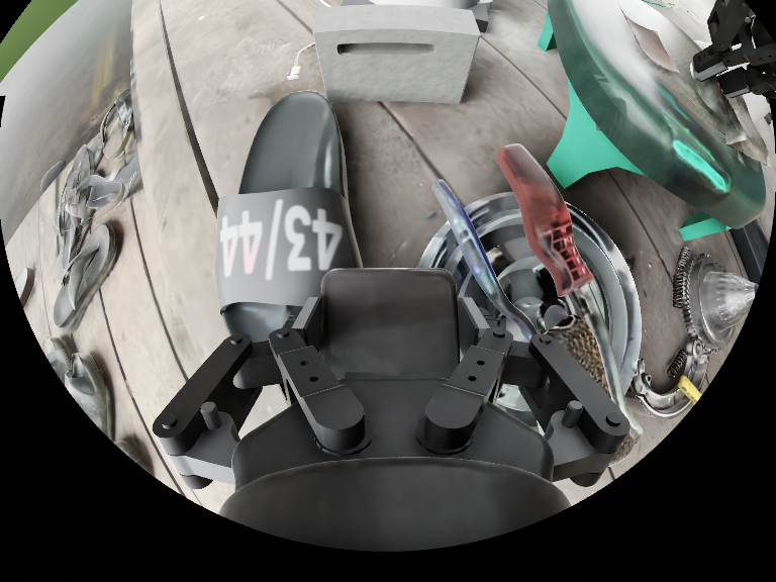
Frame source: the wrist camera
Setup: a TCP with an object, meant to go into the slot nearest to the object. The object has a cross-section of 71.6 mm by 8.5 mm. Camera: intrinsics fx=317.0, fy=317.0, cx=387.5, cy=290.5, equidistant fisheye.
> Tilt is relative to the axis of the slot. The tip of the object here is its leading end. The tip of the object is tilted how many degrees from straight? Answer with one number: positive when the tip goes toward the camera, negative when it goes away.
-7°

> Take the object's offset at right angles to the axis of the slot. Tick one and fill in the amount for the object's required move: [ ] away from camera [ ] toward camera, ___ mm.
Toward camera, 6.9 mm

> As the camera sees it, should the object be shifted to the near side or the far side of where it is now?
the near side

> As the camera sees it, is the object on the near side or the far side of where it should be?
the far side
